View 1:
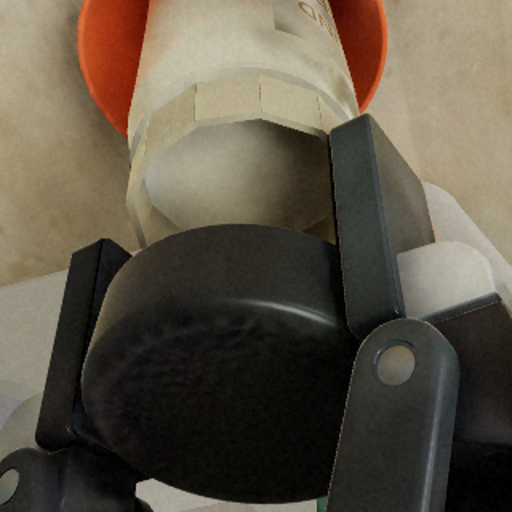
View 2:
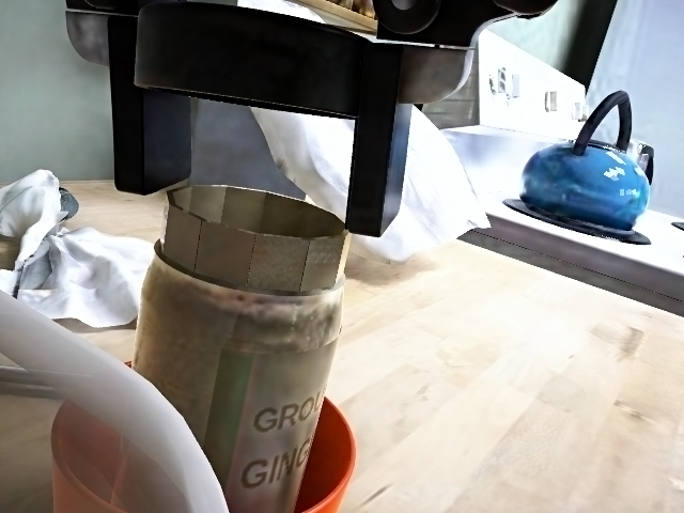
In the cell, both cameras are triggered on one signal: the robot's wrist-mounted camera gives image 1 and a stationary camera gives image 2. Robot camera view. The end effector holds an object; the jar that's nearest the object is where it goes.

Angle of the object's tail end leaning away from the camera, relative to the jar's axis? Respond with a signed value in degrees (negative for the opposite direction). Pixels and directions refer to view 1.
+1
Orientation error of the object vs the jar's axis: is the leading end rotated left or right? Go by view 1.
Right
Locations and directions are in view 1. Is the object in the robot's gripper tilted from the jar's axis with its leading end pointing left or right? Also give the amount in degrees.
Right, 6°
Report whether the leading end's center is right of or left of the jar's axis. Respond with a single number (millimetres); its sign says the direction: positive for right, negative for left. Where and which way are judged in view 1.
+0.1
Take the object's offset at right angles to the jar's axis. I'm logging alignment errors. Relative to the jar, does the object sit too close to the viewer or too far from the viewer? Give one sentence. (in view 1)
It sits too far from the viewer.
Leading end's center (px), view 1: (252, 333)
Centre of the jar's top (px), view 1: (247, 210)
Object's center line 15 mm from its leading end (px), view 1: (245, 417)
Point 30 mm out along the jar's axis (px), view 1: (252, 346)
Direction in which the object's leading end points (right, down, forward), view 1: [0.07, -0.59, 0.80]
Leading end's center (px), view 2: (256, 107)
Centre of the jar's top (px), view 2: (261, 209)
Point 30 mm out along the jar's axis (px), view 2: (286, 75)
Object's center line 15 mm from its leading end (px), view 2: (263, 32)
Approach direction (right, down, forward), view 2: [-0.21, 0.94, 0.28]
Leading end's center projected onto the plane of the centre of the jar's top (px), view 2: (239, 209)
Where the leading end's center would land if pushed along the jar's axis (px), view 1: (249, 236)
